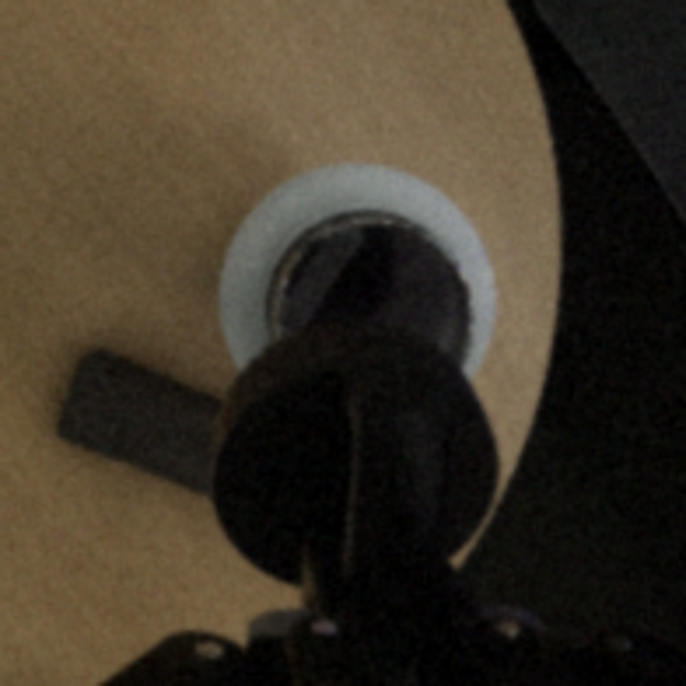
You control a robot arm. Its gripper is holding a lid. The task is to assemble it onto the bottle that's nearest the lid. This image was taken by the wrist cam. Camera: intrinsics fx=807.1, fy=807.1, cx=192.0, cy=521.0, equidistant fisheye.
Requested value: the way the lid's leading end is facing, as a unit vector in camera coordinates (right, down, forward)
[0.04, -0.64, 0.76]
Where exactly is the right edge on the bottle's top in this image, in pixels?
(475, 326)
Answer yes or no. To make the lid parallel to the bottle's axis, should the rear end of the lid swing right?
No
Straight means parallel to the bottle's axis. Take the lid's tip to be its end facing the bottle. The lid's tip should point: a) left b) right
b
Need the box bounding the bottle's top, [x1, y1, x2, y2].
[272, 218, 474, 417]
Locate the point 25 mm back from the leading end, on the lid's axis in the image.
(360, 501)
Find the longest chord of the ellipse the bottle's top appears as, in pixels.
202
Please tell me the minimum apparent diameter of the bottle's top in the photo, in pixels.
199
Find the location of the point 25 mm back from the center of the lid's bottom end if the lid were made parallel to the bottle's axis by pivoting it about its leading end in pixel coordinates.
(359, 472)
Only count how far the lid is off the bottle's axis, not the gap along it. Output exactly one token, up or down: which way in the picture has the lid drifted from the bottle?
down
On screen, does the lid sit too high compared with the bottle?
No
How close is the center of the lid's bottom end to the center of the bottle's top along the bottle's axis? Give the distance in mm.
Can't tell exactly from nearly end-on: roughly 20 to 43 mm. A look from the side would help.
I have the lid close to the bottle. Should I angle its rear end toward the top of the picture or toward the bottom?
Top
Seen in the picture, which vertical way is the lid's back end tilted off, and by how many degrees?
Down, 17°
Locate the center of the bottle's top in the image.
(375, 320)
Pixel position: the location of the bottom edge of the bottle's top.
(369, 419)
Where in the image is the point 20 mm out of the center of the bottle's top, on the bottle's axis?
(386, 331)
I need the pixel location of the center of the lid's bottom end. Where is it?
(348, 439)
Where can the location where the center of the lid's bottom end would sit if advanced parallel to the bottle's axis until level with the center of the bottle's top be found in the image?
(338, 410)
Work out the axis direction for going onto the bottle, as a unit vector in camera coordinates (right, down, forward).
[0.08, -0.39, 0.92]
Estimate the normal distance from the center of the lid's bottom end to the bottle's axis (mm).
28.3
